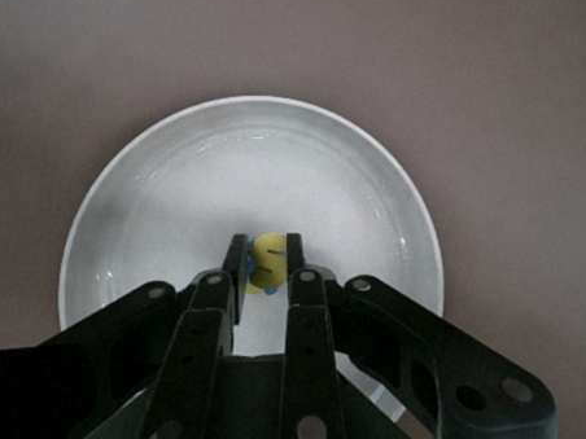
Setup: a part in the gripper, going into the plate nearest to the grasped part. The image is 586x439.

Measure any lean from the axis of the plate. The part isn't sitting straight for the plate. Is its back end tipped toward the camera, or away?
Toward

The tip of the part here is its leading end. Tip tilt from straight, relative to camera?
11° away from the camera.

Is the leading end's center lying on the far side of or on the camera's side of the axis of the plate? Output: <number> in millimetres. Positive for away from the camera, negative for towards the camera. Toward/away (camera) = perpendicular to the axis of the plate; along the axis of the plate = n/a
-15

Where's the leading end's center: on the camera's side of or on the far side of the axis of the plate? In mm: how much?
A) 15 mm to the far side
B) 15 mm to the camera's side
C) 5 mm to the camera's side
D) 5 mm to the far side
B

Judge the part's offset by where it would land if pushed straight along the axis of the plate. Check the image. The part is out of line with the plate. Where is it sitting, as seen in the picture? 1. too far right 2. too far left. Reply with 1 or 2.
1

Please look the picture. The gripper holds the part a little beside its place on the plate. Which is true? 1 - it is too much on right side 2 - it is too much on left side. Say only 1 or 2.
1
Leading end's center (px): (270,259)
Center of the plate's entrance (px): (254,283)
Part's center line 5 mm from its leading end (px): (270,260)
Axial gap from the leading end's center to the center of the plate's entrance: 6 mm
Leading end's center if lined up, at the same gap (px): (253,288)
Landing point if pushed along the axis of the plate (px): (270,255)
